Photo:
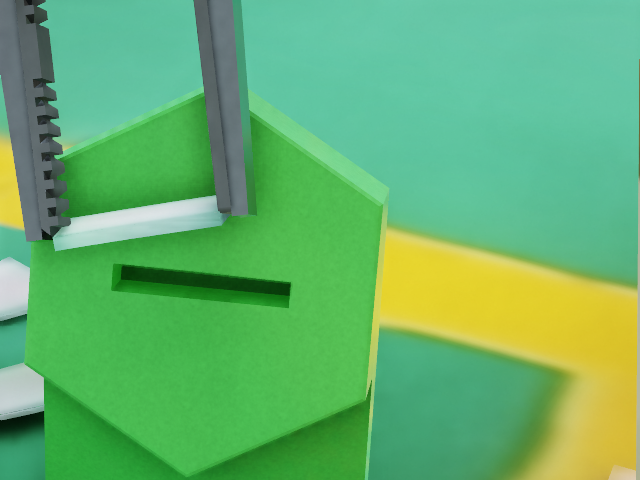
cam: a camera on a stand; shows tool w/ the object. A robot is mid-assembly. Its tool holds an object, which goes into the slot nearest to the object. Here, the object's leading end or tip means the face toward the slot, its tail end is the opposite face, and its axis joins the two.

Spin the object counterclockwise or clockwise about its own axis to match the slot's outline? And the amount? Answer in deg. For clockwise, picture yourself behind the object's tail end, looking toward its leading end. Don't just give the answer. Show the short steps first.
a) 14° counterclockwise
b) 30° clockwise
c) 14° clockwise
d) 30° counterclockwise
Across its leading end, its midline runs from (152, 204) to (155, 217)
Matched to the slot, that would run from (154, 204) to (153, 217)
So it's rolled about 14° counterclockwise
So: c

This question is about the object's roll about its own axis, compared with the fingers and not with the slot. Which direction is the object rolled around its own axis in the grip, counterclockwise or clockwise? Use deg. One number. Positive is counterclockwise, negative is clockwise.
2

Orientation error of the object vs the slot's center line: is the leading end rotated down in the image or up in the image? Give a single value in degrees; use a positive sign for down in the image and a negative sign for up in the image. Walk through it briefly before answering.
Leading end at (153, 211)
20 mm back along its center line: (139, 230)
If it were straight, that would be at (138, 228)
The difference has a component of 2.1 px down in the image
At about 4.57 px/mm, that's 2.1 / 4.57 = 0.5 mm
Its tail end leans asin(0.5 / 20) = 1° that way, so its leading end points up in the image
So: -1

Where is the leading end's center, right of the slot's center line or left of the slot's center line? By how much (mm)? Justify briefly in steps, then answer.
Leading end at (153, 211), slot at (200, 285)
Gap along the axis ≈ 11.9 mm
Pushed straight in, it lands at (162, 201)
Its miss has a component of 37.2 px left
Scale that way ≈ 4.33 px/mm
Offset = 37.2 / 4.33 = 8.6 mm
So: Left, 8.6 mm

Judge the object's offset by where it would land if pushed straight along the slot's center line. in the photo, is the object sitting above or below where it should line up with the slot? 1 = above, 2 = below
1

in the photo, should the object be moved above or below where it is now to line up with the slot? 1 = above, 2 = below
2
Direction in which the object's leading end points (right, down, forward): [0.08, -0.22, 0.97]
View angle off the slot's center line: 15°
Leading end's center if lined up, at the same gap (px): (193, 297)
